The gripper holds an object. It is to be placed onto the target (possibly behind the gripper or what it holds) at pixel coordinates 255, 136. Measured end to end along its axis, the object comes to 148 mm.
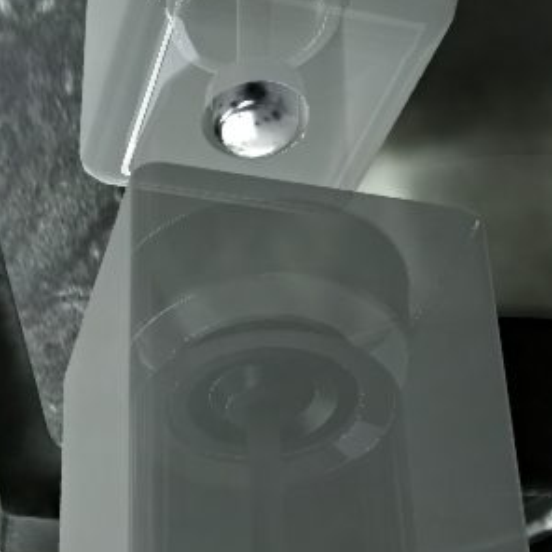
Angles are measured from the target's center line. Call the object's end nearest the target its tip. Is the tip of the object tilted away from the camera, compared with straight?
Yes

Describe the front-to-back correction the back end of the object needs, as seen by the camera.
Leaning away from the camera

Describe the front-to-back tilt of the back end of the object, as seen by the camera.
Leaning toward the camera

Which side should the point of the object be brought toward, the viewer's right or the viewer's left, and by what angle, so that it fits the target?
The viewer's right, 2°

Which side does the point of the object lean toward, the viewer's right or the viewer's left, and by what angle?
The viewer's left, 2°

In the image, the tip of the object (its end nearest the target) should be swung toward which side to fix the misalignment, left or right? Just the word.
right

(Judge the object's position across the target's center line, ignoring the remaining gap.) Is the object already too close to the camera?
Yes

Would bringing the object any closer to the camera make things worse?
Yes
